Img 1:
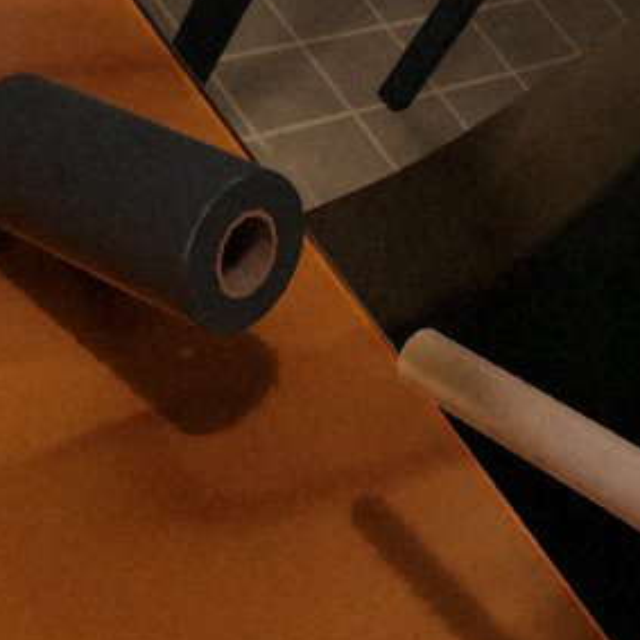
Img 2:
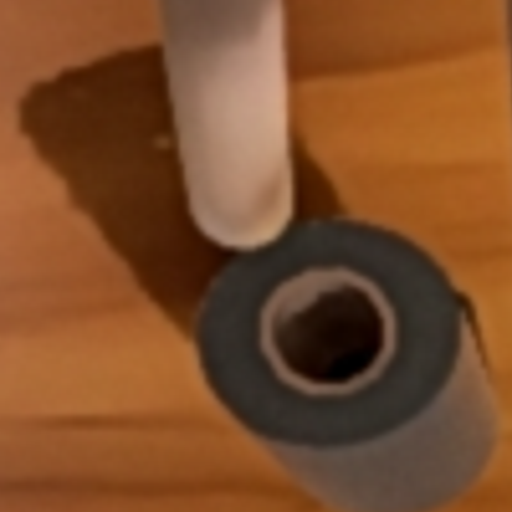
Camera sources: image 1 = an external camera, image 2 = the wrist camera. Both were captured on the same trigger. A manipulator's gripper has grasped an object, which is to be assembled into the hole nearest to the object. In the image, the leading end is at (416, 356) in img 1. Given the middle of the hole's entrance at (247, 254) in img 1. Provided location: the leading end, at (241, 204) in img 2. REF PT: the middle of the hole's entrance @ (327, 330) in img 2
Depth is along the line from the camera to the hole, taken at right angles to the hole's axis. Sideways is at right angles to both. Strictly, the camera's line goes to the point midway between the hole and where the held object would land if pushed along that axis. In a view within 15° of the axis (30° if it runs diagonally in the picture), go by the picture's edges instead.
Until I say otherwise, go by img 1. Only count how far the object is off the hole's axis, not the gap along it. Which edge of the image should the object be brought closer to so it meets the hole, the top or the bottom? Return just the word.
top
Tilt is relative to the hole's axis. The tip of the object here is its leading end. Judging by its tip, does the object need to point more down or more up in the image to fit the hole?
down
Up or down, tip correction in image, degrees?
Down 4°
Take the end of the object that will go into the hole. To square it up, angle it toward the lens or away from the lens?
Toward the lens
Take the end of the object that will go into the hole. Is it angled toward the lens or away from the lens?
Away from the lens
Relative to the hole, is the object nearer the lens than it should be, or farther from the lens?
Farther
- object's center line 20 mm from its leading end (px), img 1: (521, 415)
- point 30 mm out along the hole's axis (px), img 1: (403, 325)
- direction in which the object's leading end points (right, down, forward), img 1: [-0.68, -0.38, 0.63]
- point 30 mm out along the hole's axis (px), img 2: (281, 255)
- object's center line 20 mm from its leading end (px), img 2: (234, 133)
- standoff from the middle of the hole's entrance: 30.9 mm
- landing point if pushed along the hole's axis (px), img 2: (294, 288)
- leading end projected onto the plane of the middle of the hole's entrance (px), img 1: (257, 281)
